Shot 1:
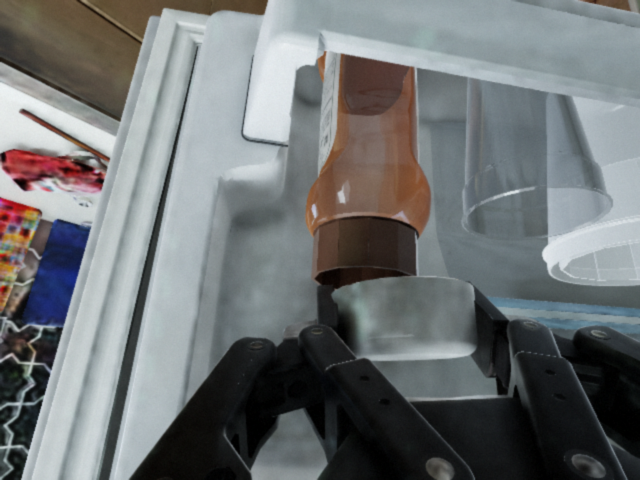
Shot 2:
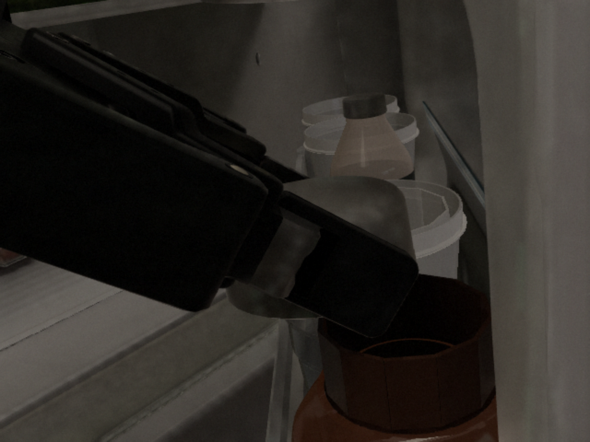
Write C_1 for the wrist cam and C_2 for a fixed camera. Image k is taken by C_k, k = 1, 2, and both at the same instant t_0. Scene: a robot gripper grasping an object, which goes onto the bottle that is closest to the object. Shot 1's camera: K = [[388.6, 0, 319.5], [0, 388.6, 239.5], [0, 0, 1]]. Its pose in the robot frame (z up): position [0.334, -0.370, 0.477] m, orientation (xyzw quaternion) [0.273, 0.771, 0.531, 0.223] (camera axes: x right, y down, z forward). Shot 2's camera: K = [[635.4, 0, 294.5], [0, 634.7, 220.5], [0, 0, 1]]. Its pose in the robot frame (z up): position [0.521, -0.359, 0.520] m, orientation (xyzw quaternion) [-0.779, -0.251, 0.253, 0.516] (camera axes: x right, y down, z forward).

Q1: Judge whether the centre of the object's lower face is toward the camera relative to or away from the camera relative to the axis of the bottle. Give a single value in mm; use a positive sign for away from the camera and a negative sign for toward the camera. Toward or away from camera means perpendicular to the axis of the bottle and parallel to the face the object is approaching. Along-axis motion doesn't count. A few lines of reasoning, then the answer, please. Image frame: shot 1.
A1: Shot 1: leading end at (399, 293), bottle at (364, 281)
Shot 2: leading end at (321, 277), bottle at (402, 311)
Let g be the gap along the axis, d the offset away from shot 1's camera, and s the offset to the right in shot 1
s ≈ 14.7 mm
In shot 1 it looks 4.3 mm out along the axis: 0.97 g + 0.24 d - 0.01 s = 4.3
In shot 2 it looks -21.9 mm across the axis (right is positive): 0.92 d - 0.39 s = -21.9
Solving: g = 8.9 mm, d = -17.6 mm
Answer: -17.6
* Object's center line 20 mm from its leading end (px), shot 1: (404, 346)
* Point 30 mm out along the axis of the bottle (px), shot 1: (363, 350)
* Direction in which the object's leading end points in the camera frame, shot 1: [-0.01, -0.94, 0.34]
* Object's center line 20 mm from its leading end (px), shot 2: (311, 210)
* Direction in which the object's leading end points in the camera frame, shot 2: [0.15, 0.95, 0.28]
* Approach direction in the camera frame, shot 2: [0.13, 0.93, 0.34]
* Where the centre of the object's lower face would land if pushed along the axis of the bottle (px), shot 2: (324, 305)
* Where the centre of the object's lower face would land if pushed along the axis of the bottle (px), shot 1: (399, 271)
